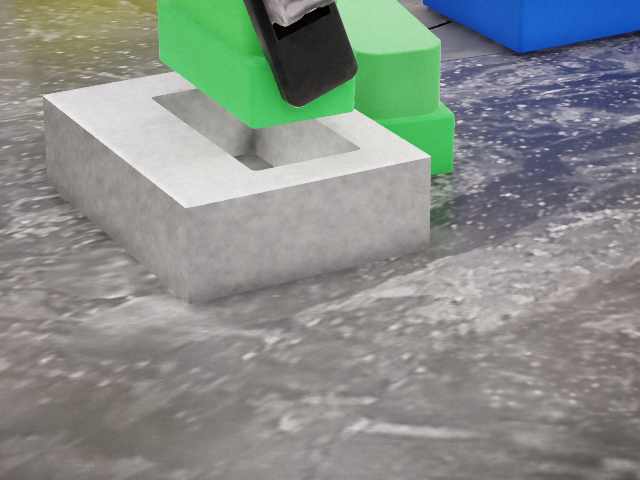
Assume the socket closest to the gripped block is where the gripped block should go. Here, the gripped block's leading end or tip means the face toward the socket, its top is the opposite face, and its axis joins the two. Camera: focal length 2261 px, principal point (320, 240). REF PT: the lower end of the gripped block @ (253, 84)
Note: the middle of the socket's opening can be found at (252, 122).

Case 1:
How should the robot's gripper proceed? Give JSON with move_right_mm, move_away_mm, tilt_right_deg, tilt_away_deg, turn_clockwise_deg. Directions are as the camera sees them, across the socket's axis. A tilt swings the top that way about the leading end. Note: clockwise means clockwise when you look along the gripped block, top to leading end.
{"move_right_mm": -0.5, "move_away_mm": -10.7, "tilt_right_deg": -1, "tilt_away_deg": 0, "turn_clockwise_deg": -2}

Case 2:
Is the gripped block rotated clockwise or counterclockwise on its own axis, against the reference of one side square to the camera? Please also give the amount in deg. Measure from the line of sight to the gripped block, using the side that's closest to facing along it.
Counterclockwise, 26°

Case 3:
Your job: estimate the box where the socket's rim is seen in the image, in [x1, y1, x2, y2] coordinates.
[149, 78, 362, 171]

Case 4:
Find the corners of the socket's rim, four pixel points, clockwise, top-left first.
(149, 97), (252, 78), (362, 149), (253, 171)

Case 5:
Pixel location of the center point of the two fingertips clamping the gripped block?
(276, 65)

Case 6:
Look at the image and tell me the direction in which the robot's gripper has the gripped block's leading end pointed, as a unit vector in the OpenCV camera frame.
[-0.01, 0.91, 0.40]

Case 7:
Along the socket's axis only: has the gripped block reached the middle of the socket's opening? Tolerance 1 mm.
No

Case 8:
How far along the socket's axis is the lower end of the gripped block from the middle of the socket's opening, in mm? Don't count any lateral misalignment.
7.3 mm

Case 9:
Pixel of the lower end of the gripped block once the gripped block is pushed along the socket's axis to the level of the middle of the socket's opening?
(254, 109)

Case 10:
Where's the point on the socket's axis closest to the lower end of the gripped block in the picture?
(252, 97)
